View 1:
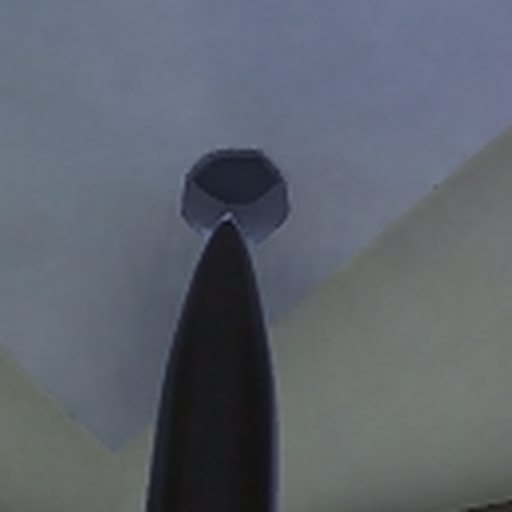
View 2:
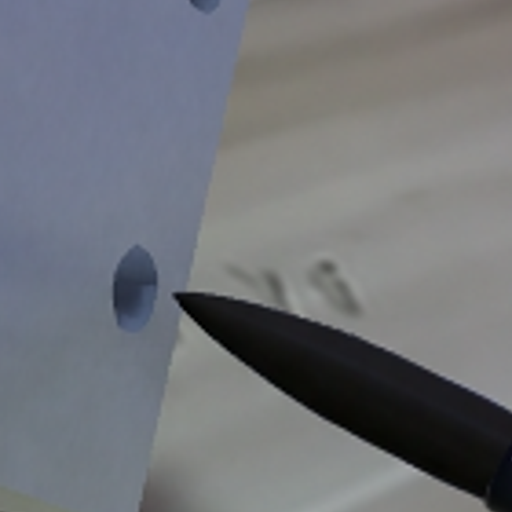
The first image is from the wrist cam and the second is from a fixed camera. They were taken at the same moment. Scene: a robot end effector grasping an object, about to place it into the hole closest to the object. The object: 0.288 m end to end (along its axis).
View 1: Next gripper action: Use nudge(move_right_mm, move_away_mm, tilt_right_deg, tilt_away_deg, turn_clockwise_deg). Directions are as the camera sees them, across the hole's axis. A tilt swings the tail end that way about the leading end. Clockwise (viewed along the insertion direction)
nudge(0.4, 0.2, 1, -23, 0)
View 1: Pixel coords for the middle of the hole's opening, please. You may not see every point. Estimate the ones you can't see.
[234, 198]
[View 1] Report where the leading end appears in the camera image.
[228, 216]
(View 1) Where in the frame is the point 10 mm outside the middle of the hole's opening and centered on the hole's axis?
[233, 245]
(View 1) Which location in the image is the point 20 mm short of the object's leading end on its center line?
[216, 418]
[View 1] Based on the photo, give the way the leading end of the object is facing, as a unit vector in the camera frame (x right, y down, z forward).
[0.05, -0.65, 0.76]
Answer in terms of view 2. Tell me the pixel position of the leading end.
[174, 294]
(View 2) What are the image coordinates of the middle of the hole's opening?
[135, 289]
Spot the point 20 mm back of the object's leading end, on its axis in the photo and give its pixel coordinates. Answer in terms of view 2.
[358, 387]
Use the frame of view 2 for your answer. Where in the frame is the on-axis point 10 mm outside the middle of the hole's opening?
[225, 298]
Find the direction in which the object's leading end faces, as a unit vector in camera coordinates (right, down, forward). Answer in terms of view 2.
[-0.86, -0.45, 0.23]
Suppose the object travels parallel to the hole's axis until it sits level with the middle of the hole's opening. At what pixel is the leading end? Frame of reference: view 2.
[132, 290]
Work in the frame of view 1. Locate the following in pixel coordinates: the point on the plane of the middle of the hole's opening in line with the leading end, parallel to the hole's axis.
[229, 195]
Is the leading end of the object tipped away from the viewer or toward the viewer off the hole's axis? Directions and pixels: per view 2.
toward
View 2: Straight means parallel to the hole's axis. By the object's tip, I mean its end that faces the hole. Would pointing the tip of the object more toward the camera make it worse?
Yes
